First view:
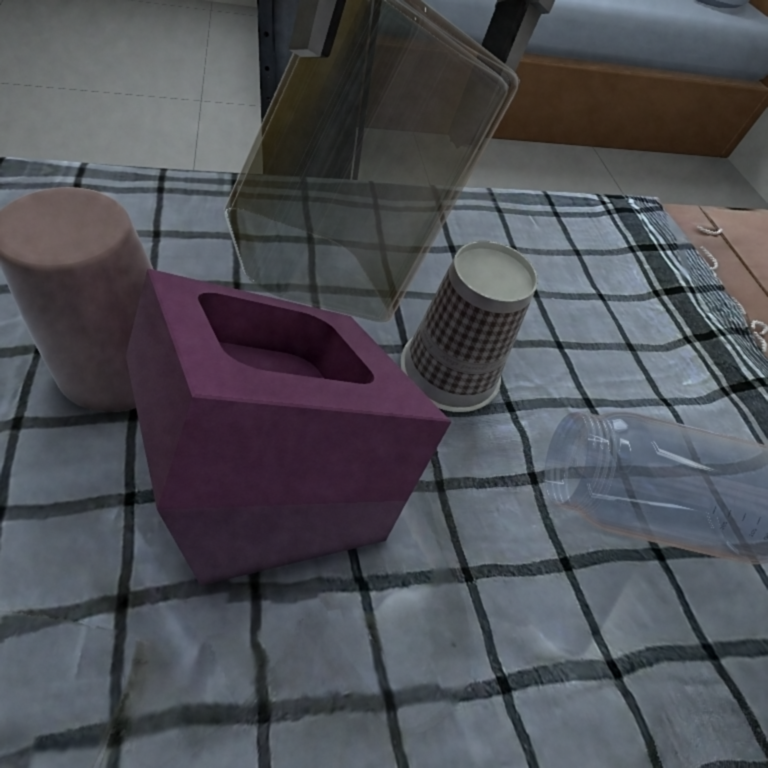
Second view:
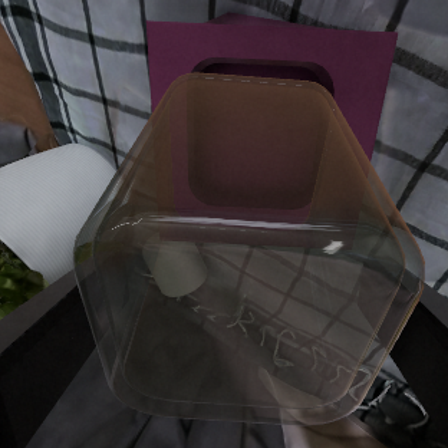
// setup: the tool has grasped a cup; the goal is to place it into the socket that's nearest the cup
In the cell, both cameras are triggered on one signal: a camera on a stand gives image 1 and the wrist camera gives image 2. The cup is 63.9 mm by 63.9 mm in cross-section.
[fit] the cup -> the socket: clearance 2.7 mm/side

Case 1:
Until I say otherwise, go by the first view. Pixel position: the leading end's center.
[308, 264]

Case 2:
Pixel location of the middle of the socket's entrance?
[287, 336]

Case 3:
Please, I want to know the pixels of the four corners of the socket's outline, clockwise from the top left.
[192, 287], [324, 317], [385, 387], [230, 365]

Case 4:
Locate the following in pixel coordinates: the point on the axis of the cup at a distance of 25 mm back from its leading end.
[336, 208]

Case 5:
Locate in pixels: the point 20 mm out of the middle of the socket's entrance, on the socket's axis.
[302, 295]

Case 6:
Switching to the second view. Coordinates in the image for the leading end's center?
[245, 164]

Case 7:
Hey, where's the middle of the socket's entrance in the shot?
[256, 140]

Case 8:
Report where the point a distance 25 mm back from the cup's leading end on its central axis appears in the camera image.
[244, 192]

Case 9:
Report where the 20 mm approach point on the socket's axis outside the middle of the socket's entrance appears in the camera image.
[258, 145]

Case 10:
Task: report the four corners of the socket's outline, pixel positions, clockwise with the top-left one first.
[185, 55], [339, 62], [316, 210], [188, 204]

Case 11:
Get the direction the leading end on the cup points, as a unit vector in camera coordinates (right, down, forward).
[0.03, -0.61, 0.79]

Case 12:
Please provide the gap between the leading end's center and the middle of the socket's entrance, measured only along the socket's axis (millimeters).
35

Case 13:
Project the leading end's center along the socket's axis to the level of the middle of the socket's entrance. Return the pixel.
[245, 152]

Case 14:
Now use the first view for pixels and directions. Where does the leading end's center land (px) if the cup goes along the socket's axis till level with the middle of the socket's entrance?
[280, 340]

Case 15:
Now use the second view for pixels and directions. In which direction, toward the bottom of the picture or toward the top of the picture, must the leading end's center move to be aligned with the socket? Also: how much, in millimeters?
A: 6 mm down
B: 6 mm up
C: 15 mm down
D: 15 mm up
B

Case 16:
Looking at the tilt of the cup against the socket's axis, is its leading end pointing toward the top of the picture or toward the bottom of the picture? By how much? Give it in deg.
12 deg up

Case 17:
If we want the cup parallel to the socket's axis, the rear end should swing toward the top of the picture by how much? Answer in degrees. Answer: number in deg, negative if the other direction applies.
12

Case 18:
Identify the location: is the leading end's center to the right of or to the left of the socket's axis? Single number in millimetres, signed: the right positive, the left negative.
-6

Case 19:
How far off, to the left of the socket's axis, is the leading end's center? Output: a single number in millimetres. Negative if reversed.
6

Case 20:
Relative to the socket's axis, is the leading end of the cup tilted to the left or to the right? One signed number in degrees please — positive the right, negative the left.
1

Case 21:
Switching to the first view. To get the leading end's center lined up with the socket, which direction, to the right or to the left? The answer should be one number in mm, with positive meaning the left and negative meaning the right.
-2
